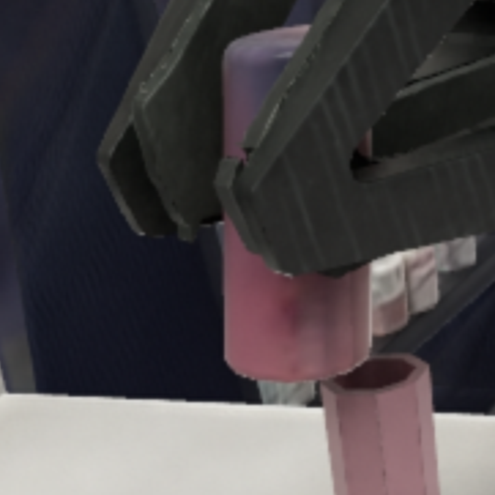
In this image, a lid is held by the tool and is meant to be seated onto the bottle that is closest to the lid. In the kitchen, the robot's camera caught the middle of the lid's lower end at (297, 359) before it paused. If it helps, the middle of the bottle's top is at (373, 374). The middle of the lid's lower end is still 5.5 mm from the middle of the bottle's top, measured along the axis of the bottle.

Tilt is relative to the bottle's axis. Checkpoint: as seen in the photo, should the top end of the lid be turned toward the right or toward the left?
left
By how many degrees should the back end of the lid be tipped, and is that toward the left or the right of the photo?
7°, toward the left.
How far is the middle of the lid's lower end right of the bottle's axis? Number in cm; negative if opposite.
-0.83
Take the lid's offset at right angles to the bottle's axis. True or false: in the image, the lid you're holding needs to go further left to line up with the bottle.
False
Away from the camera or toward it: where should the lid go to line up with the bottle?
Away from it
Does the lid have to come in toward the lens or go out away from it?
out
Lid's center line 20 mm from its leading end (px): (297, 176)
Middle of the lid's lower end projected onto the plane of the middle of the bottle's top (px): (303, 403)
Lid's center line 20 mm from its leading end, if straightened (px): (273, 180)
